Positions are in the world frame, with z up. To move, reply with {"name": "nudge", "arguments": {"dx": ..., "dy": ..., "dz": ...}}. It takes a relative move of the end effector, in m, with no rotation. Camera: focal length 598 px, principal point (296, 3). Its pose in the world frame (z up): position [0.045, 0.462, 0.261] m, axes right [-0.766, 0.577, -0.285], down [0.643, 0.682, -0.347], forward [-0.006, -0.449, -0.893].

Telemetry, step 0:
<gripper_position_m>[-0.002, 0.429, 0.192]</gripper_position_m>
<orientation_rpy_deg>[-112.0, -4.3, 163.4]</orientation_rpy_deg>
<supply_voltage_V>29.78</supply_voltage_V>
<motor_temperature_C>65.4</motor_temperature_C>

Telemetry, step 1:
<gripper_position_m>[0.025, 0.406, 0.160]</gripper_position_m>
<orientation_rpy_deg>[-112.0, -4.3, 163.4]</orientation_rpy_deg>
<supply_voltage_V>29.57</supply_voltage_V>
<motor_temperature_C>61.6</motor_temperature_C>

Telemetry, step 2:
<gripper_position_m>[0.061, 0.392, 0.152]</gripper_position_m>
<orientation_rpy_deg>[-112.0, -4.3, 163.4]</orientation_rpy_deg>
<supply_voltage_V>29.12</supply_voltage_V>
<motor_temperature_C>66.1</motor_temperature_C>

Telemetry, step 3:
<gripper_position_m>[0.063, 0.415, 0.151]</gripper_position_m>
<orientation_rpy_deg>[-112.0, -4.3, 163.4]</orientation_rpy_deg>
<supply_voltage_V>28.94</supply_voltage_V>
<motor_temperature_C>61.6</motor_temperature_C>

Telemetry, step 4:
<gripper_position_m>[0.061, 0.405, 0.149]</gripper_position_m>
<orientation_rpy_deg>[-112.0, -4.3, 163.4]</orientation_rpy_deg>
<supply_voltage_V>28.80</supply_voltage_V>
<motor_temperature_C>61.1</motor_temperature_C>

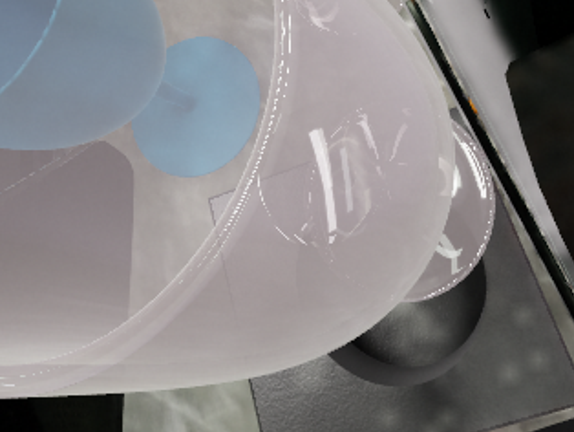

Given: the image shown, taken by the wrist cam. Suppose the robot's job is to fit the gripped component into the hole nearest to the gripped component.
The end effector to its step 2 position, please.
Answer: {"name": "nudge", "arguments": {"dx": 0.000, "dy": -0.013, "dz": 0.003}}
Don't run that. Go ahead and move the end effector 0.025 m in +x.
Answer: {"name": "nudge", "arguments": {"dx": 0.025, "dy": 0.000, "dz": 0.000}}
